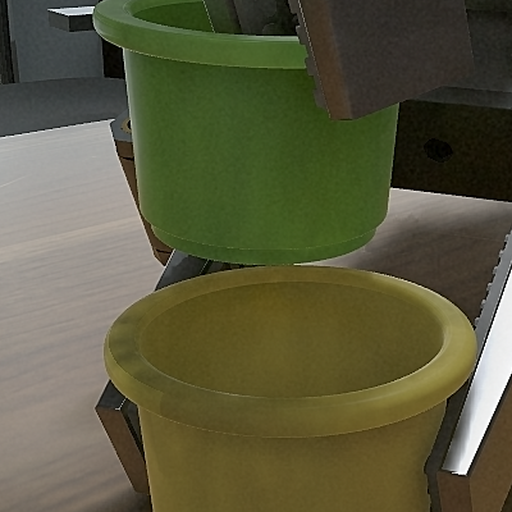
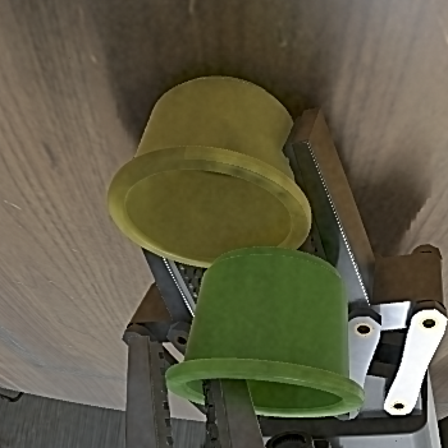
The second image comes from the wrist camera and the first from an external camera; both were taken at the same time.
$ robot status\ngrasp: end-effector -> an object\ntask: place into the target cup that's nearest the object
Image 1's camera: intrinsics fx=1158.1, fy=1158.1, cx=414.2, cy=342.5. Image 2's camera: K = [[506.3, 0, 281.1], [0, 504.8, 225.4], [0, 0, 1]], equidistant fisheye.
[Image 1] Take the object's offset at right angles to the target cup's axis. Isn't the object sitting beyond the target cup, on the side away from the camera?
Yes

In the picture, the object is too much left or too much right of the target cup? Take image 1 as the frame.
Too much left
